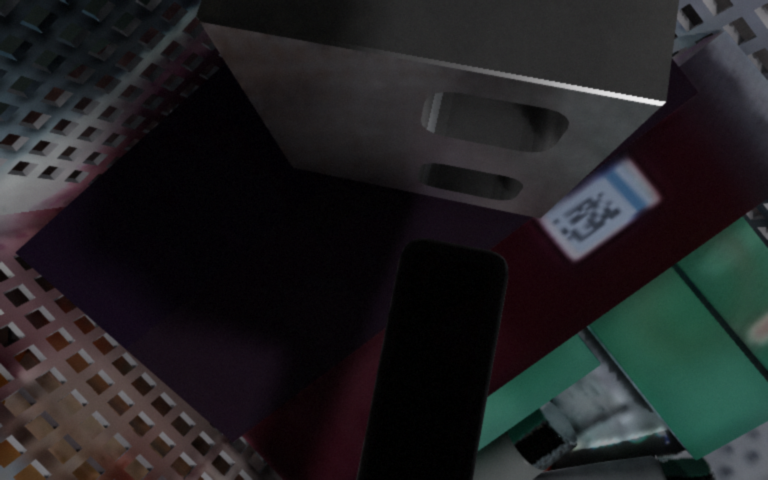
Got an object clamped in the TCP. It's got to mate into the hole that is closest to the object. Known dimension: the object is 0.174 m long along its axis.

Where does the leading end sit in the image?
(455, 246)

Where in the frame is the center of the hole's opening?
(467, 182)

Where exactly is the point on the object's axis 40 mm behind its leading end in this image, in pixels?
(421, 432)

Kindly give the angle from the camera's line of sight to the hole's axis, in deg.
71°

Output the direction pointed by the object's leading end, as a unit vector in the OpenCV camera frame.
[0.21, -0.96, 0.19]

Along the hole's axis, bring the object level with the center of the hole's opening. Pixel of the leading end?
(469, 175)

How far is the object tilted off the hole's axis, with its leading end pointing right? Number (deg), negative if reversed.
-1

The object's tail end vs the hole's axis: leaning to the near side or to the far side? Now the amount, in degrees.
0°

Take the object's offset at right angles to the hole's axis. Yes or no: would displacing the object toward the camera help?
No
